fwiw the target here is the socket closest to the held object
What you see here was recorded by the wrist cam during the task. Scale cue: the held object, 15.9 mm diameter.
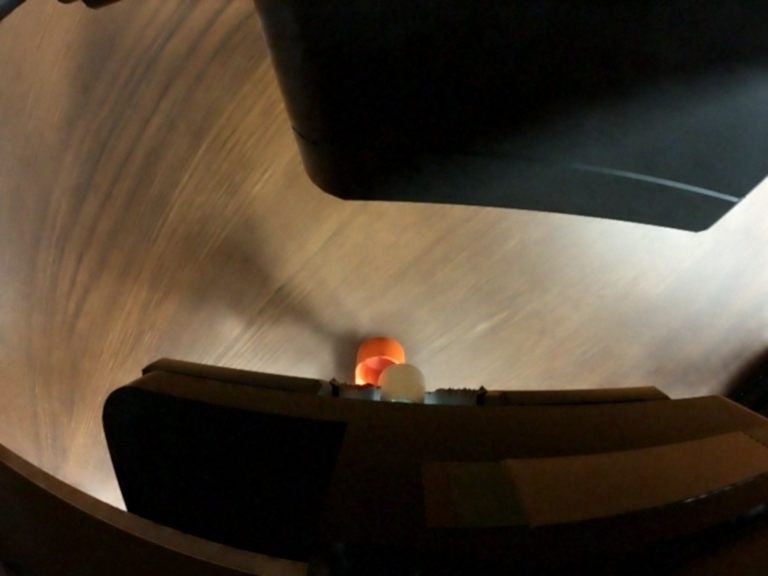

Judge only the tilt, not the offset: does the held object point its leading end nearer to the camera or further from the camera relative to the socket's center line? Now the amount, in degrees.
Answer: 14° further
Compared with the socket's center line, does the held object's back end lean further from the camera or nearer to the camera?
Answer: Nearer
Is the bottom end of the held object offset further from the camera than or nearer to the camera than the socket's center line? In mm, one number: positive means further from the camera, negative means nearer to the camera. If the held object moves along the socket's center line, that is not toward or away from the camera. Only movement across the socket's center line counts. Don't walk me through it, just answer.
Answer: -8.4
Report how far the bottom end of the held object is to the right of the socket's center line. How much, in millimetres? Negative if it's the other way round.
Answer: 7.7
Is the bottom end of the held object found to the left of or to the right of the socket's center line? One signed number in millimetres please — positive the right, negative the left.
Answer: 7.7
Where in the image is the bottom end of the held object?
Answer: (401, 382)
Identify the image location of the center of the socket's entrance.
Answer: (380, 373)
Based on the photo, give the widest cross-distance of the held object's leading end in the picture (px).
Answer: 47
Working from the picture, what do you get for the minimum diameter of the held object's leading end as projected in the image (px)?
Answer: 40
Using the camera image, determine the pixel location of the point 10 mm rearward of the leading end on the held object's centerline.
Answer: (401, 399)
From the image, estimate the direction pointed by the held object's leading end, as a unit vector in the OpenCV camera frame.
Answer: [0.05, -0.30, 0.95]
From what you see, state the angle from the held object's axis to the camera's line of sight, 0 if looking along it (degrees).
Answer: 32
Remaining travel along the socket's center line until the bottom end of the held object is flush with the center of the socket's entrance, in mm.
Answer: 12.9 mm
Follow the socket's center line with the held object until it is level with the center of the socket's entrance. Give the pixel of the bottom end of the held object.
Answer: (401, 357)
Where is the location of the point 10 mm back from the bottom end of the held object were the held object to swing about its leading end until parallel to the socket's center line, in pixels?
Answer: (402, 405)
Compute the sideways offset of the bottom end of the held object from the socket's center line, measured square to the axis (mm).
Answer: 11.4
